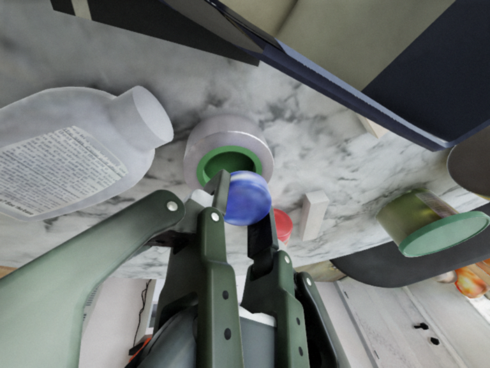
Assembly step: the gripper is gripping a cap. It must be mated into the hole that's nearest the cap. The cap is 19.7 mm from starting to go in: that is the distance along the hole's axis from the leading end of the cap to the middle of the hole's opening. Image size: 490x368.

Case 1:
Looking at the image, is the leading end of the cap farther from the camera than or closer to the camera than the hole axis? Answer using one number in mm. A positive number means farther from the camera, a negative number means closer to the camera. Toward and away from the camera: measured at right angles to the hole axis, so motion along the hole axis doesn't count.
3.4
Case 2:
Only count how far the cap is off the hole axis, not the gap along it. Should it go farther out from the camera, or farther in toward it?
Farther in toward the camera, 3.4 mm.
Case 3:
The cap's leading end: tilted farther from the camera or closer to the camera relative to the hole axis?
farther
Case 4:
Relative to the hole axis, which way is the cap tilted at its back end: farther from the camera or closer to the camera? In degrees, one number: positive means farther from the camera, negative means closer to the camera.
-9
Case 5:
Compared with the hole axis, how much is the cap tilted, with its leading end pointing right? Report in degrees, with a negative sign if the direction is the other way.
4
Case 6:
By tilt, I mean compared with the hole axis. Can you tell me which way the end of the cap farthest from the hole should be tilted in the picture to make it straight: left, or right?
Right
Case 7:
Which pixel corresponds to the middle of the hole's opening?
(230, 173)
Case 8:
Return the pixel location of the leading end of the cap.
(242, 192)
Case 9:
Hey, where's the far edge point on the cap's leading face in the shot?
(244, 212)
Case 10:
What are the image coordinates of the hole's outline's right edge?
(256, 169)
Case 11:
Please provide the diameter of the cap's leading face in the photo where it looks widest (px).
53
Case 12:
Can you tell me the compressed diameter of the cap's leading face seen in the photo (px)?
41
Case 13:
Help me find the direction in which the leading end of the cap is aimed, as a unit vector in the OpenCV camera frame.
[-0.06, -0.56, 0.83]
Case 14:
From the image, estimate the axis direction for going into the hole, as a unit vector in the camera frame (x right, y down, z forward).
[-0.15, -0.68, 0.72]
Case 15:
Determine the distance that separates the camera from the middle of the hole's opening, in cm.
13.8 cm
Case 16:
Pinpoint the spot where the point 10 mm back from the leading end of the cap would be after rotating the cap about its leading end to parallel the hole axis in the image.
(244, 203)
